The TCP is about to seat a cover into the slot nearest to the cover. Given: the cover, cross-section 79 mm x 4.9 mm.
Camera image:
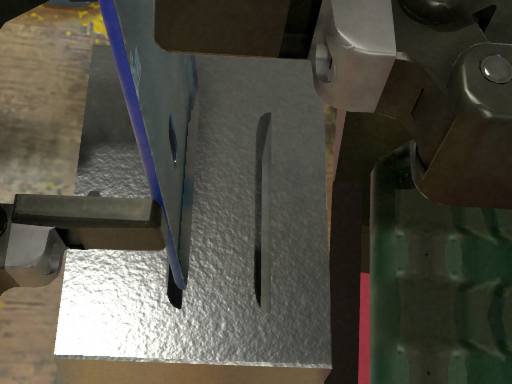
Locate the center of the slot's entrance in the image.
(179, 201)
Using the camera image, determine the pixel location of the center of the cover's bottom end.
(187, 190)
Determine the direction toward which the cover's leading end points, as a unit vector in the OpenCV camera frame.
[0.00, 0.42, 0.91]
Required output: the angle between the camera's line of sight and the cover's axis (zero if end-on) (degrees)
25.7°
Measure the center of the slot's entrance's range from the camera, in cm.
29.9 cm
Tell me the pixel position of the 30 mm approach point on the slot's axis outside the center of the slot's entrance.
(180, 160)
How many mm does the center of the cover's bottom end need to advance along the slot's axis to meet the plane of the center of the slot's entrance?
2.9 mm
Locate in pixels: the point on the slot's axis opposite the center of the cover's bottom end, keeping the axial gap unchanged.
(179, 198)
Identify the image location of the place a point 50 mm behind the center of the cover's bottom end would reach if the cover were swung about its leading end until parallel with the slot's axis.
(191, 114)
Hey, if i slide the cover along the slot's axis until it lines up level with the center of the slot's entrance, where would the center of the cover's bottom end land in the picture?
(187, 193)
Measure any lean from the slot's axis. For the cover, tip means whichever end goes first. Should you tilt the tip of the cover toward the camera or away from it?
toward
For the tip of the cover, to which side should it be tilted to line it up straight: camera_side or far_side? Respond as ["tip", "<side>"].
["tip", "camera_side"]
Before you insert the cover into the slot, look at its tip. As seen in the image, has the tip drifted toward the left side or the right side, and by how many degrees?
The right side, 5.5 degrees
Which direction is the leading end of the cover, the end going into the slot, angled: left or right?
right
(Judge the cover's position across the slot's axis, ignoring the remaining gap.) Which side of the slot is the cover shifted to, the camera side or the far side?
The far side, 3.3 mm.
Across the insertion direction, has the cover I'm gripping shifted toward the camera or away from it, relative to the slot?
It has shifted away from the camera.
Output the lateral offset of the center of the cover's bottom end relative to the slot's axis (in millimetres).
4.4 mm
